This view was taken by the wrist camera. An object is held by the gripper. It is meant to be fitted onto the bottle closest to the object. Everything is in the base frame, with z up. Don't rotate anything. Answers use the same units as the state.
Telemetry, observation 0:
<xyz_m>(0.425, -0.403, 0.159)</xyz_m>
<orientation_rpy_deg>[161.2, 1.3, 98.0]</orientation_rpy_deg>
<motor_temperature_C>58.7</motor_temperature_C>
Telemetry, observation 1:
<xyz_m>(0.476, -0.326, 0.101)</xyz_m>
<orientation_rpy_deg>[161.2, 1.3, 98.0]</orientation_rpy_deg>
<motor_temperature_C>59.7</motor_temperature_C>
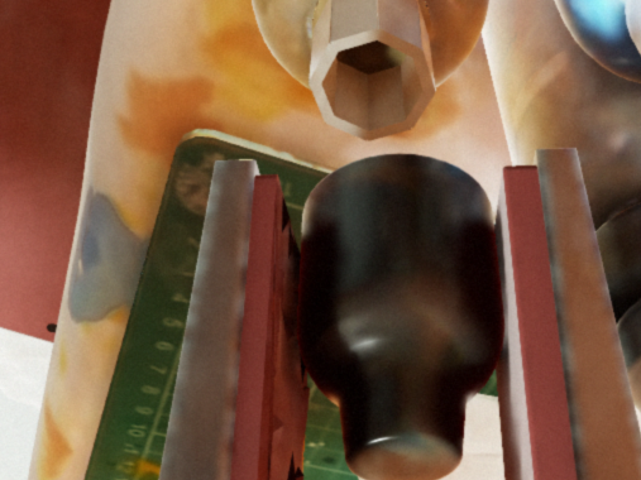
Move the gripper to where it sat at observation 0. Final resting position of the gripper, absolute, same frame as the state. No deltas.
(0.425, -0.403, 0.159)
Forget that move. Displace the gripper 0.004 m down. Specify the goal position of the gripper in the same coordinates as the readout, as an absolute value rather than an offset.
(0.476, -0.326, 0.097)
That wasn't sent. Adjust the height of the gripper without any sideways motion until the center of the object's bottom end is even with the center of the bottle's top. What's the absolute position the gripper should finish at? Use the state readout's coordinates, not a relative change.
(0.476, -0.326, 0.080)
